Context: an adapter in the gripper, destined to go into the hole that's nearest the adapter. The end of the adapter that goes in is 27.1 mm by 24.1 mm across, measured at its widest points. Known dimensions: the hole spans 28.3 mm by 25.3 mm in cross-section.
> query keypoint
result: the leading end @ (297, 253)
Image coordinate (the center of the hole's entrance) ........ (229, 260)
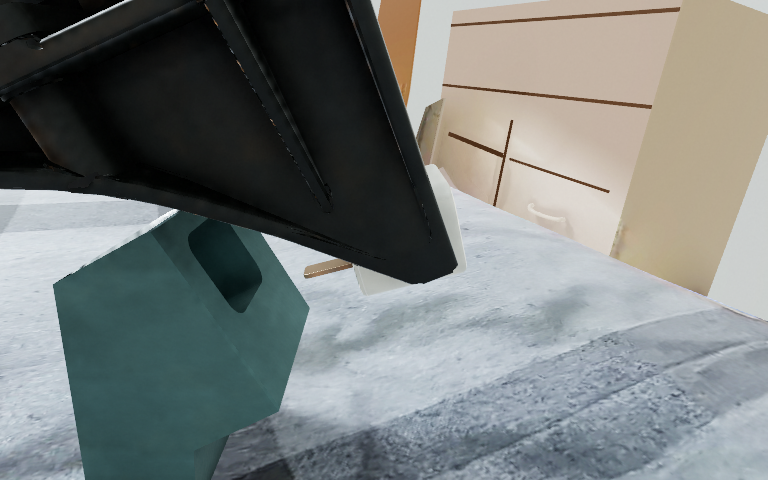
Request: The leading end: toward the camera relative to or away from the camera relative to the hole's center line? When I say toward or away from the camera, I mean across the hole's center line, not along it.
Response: away
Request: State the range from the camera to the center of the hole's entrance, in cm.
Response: 13.8 cm
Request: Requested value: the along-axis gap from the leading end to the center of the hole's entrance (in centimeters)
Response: 1.7
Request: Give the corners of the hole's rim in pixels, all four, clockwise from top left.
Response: (182, 239), (219, 208), (265, 276), (240, 319)
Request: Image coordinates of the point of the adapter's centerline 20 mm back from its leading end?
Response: (365, 236)
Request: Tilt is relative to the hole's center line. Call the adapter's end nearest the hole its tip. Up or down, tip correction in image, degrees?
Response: Down 13°
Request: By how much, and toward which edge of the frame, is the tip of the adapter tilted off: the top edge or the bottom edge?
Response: 13° toward the top edge
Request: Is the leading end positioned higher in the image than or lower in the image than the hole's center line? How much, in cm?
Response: 0.7 cm lower
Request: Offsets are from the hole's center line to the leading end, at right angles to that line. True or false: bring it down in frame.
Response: False
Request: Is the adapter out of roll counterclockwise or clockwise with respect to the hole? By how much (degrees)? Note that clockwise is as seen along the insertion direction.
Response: 4° counterclockwise
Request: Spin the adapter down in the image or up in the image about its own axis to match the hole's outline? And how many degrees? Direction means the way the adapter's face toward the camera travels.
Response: 4° up
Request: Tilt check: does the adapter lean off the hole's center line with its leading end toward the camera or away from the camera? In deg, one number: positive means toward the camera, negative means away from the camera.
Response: +5
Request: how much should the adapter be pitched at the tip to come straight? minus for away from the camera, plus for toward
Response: -5°
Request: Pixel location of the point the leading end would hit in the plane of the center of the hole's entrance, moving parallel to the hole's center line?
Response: (246, 280)
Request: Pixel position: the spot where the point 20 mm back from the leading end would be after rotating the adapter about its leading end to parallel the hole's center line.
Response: (359, 222)
